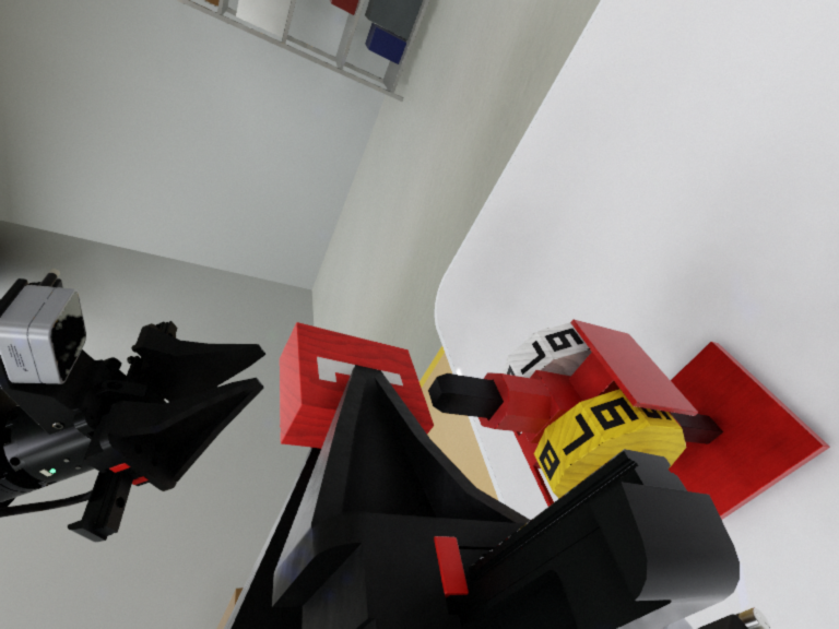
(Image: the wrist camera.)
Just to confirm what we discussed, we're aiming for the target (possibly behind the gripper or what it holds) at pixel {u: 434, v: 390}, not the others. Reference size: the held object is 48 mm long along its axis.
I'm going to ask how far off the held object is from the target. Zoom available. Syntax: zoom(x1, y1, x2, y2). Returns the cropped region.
zoom(290, 310, 480, 500)
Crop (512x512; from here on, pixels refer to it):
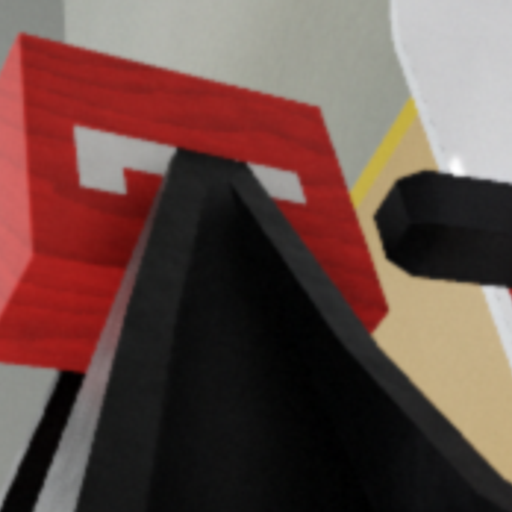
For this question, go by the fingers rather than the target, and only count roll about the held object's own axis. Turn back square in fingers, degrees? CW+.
+4.9°
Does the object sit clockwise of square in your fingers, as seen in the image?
No
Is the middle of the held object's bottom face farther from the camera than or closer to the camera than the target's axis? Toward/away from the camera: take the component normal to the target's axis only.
closer
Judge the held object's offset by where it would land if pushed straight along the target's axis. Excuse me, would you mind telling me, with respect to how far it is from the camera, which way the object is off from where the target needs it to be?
Too near the camera
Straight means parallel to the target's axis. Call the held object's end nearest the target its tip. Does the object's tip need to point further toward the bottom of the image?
No
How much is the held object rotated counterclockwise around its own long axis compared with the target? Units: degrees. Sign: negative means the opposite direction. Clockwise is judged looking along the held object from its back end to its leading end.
+6.9
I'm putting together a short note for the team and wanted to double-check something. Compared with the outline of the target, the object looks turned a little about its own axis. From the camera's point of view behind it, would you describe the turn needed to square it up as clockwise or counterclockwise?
Clockwise
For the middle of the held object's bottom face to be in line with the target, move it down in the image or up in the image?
up
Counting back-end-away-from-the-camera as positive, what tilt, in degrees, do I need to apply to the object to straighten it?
3.9 degrees
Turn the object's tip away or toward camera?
toward
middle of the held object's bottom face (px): (321, 243)
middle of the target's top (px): (390, 217)
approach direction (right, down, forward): [0.88, 0.20, 0.43]
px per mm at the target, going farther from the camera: 3.2
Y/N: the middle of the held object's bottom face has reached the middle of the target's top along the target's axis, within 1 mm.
no
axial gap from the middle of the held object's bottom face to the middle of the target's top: 12 mm
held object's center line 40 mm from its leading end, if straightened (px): (50, 209)
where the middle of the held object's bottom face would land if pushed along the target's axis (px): (393, 252)
